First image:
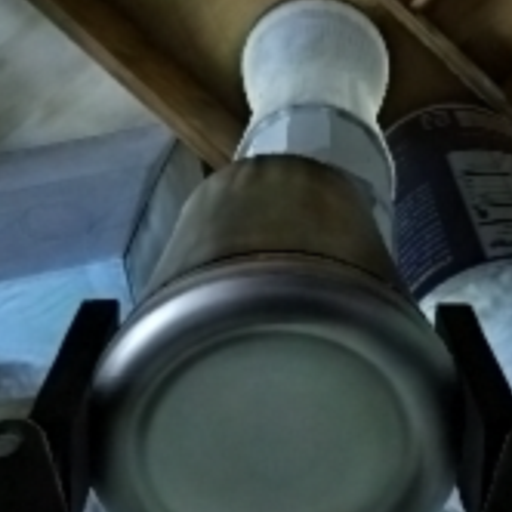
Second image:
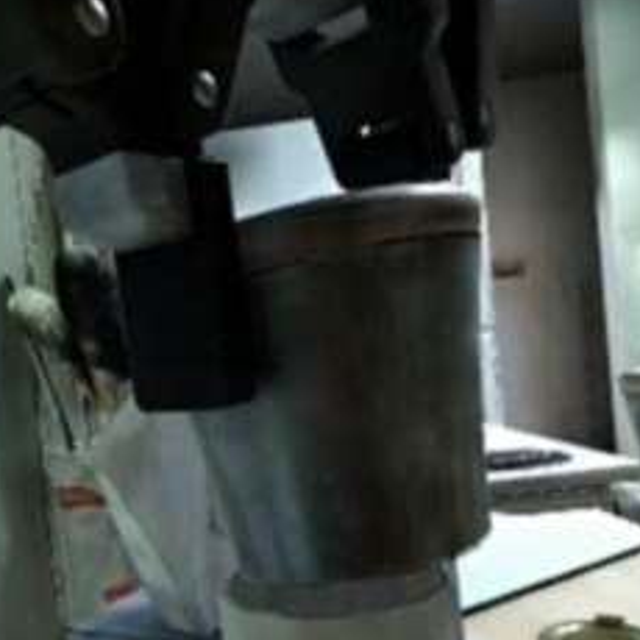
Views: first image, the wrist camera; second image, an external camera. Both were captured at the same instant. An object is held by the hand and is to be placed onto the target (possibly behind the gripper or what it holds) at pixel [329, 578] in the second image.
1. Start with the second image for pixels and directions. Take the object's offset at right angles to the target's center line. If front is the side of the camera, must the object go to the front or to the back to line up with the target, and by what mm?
To the front, 6 mm.
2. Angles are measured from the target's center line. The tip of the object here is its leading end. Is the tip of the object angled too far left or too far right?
Too far right
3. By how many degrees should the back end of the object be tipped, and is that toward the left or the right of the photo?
5°, toward the right.
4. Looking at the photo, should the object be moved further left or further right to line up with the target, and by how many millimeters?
Further left, 6 mm
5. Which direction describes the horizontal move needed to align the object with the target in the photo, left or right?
Left
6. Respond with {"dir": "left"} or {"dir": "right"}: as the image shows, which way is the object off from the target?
{"dir": "right"}
